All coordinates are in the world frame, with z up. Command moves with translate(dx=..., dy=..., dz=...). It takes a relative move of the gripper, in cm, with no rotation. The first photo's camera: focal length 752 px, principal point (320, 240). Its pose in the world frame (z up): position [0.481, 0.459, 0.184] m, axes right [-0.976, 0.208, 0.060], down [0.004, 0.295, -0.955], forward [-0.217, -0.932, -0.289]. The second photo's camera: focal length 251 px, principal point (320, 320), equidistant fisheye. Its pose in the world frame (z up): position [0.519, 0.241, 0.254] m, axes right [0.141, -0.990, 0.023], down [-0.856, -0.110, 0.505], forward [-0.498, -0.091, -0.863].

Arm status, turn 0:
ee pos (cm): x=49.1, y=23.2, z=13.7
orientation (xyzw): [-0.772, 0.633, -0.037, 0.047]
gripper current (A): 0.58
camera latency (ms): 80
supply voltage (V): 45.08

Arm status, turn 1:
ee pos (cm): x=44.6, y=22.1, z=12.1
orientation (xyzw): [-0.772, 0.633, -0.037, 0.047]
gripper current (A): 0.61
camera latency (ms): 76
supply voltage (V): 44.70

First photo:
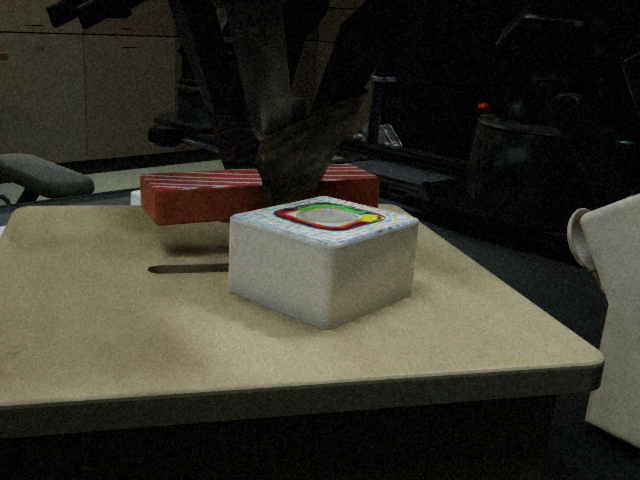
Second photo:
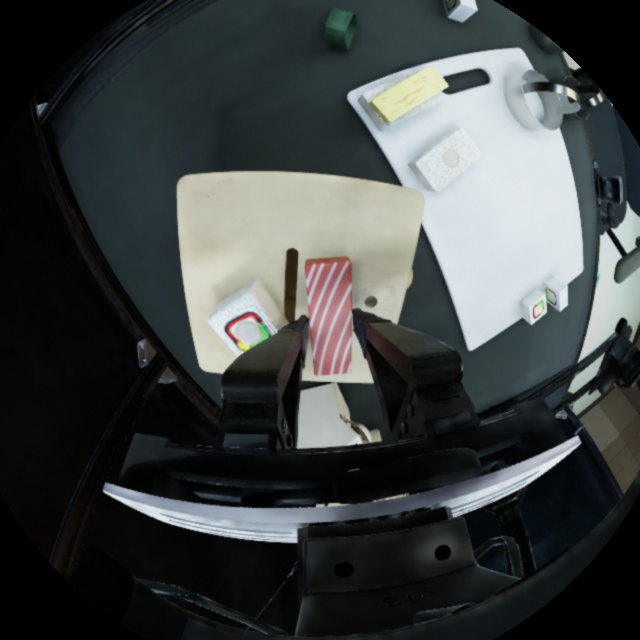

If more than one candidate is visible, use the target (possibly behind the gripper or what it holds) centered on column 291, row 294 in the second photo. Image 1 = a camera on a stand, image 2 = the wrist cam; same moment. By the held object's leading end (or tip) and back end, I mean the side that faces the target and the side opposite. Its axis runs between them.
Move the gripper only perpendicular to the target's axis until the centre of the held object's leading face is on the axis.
translate(dx=0.7, dy=2.5, dz=0.0)
